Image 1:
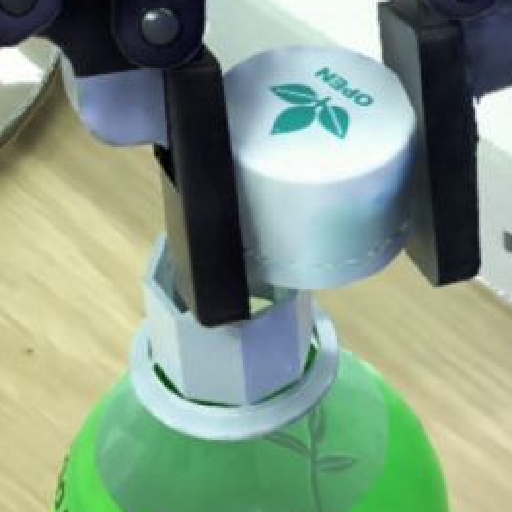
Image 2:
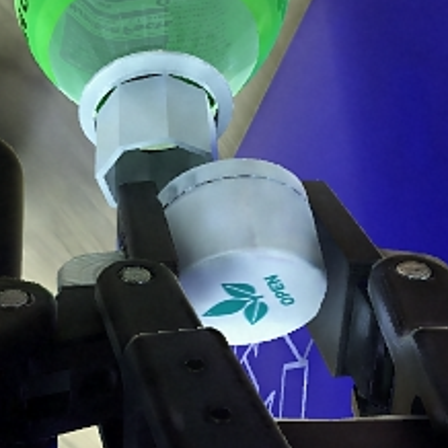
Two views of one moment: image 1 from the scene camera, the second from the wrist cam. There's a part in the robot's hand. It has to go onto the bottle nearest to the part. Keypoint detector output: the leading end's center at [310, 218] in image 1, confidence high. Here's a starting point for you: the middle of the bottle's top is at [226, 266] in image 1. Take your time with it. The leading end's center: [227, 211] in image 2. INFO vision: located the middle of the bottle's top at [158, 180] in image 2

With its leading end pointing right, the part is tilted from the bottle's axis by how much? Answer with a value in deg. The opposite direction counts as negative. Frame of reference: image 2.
-3
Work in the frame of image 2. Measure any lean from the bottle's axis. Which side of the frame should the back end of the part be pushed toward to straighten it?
Left
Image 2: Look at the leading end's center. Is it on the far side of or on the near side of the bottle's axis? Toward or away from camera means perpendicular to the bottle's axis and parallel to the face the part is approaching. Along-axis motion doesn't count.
far side
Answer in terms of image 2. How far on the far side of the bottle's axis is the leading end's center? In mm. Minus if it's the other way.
+3
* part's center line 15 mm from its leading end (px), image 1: [311, 139]
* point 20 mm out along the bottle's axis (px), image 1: [216, 167]
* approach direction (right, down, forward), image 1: [0.01, 0.69, 0.73]
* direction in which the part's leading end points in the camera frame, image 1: [-0.04, 0.72, 0.70]
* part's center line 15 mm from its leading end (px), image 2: [239, 275]
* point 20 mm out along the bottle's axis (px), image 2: [161, 264]
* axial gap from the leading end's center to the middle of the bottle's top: 7 mm
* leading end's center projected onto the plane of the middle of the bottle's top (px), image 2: [224, 184]
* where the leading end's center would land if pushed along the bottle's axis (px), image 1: [312, 251]
